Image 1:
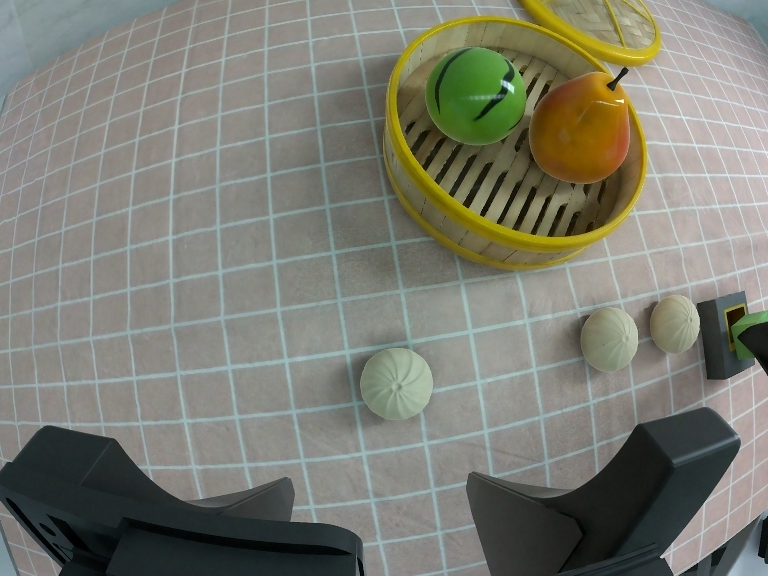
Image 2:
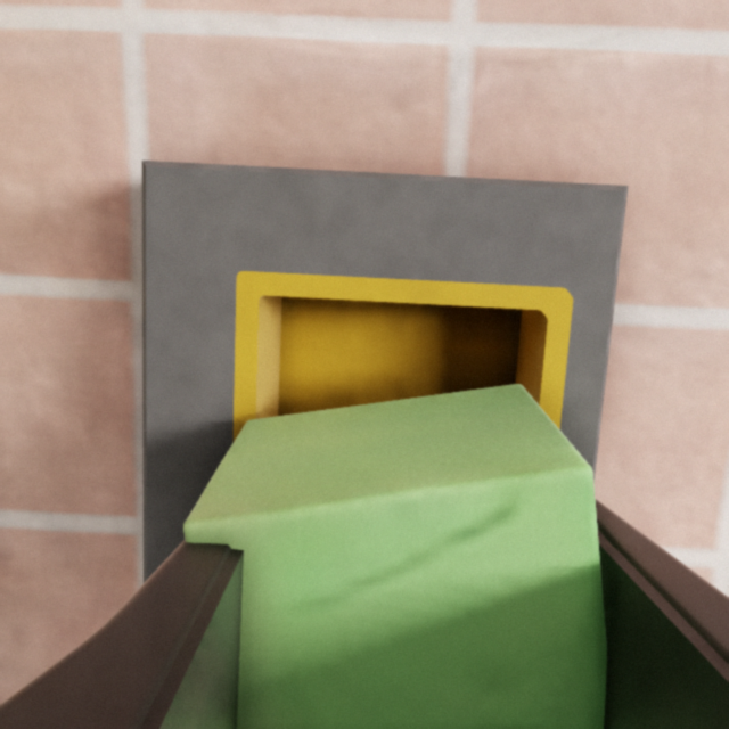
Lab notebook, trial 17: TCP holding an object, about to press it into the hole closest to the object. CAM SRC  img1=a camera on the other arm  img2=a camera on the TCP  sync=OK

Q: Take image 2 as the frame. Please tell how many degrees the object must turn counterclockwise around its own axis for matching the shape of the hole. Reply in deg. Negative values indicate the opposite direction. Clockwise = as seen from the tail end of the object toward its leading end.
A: -11

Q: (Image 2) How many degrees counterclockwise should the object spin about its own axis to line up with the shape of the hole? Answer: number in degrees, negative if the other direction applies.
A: -11

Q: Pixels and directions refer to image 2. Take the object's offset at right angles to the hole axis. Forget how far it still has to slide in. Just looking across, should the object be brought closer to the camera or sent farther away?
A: closer
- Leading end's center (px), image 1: [741, 336]
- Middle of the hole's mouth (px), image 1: [738, 326]
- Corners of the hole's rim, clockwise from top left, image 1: [726, 312], [743, 306], [748, 340], [731, 348]
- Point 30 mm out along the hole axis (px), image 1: [759, 323]
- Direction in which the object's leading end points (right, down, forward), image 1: [-0.07, 0.18, 0.98]
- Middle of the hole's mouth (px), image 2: [394, 443]
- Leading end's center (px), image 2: [400, 531]
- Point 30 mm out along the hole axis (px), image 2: [391, 542]
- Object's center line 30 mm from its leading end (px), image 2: [419, 666]
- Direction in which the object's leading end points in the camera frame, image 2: [-0.01, -0.20, 0.98]
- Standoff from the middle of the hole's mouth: 2 mm
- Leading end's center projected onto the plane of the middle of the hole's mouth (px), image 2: [400, 524]
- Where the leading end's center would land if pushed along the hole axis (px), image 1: [740, 337]

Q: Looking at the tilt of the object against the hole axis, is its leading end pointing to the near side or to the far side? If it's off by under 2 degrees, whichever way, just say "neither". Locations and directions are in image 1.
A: Near side
